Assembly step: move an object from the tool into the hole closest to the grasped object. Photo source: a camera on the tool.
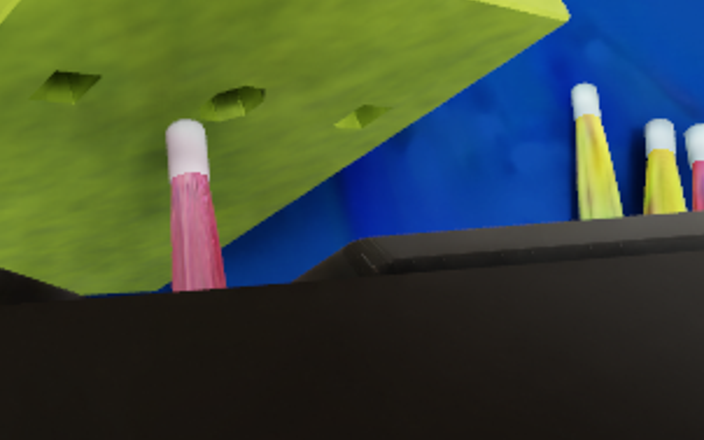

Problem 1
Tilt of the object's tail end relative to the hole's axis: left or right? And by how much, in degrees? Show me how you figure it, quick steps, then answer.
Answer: Leading end at (184, 124)
20 mm back along its center line: (197, 268)
If it were straight, that would be at (229, 268)
The difference has a component of 30.1 px left
At about 8.28 px/mm, that's 30.1 / 8.28 = 3.6 mm
Its tail end leans asin(3.6 / 20) = 10° that way, so its leading end points right
Final answer: 10 degrees left
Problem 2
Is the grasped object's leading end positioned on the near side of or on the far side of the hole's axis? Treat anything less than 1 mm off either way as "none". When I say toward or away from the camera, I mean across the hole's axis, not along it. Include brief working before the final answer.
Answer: Leading end at (184, 124), hole at (232, 104)
Gap along the axis ≈ 2.7 mm
Pushed straight in, it lands at (179, 106)
Its miss has a component of 14.3 px to the near side
Scale that way ≈ 3.1 px/mm
Offset = 14.3 / 3.1 = 4.6 mm
Final answer: near side
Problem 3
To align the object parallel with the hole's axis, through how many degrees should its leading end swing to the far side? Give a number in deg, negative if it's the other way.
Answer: -7
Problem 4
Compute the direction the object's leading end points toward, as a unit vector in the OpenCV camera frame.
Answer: [-0.06, -0.85, 0.52]
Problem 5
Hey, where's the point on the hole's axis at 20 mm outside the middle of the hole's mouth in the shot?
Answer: (278, 241)
